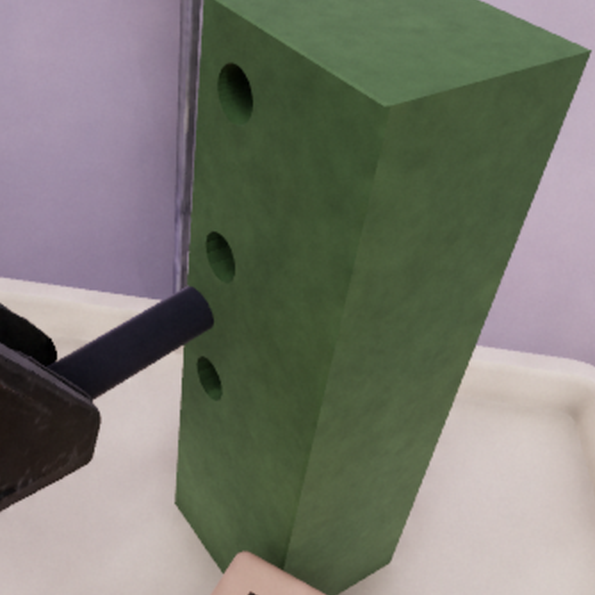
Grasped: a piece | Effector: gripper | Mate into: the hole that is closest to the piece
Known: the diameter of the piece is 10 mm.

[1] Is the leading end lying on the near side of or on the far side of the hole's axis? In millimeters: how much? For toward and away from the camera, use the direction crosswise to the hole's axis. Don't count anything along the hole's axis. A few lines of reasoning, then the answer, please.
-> Leading end at (198, 307), hole at (220, 257)
Gap along the axis ≈ 10.5 mm
Pushed straight in, it lands at (241, 291)
Its miss has a component of 8.8 px to the near side
Scale that way ≈ 2.24 px/mm
Offset = 8.8 / 2.24 = 3.9 mm
So: near side, 3.9 mm
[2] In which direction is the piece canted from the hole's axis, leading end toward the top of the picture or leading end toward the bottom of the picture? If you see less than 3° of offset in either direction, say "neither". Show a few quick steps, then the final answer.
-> Leading end at (198, 307)
20 mm back along its center line: (116, 356)
If it were straight, that would be at (109, 340)
The difference has a component of 17.2 px toward the bottom of the picture
At about 5.21 px/mm, that's 17.2 / 5.21 = 3.3 mm
Its tail end leans asin(3.3 / 20) = 9° that way, so its leading end points toward the top of the picture
So: up
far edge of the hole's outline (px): (208, 262)
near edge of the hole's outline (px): (232, 252)
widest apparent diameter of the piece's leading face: 48 px
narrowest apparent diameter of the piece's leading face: 20 px
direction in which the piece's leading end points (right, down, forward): [0.79, -0.46, 0.41]
